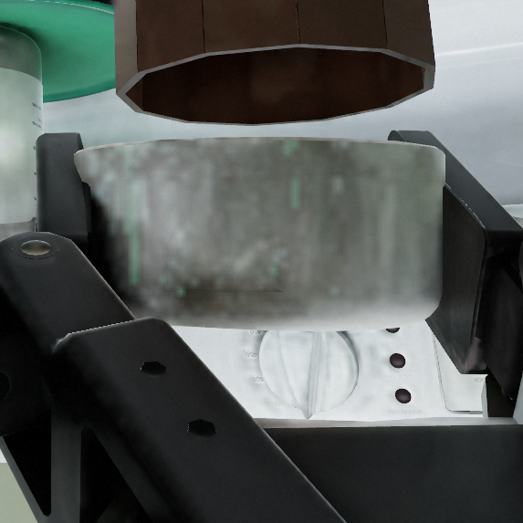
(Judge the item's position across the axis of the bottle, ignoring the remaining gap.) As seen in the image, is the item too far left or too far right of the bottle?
Too far left
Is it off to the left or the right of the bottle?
left
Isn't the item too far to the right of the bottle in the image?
No
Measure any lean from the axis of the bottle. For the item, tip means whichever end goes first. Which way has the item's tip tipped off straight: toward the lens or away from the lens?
Toward the lens, by 6°.
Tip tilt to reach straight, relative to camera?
6° away from the camera.
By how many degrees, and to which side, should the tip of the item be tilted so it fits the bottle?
2° to the left
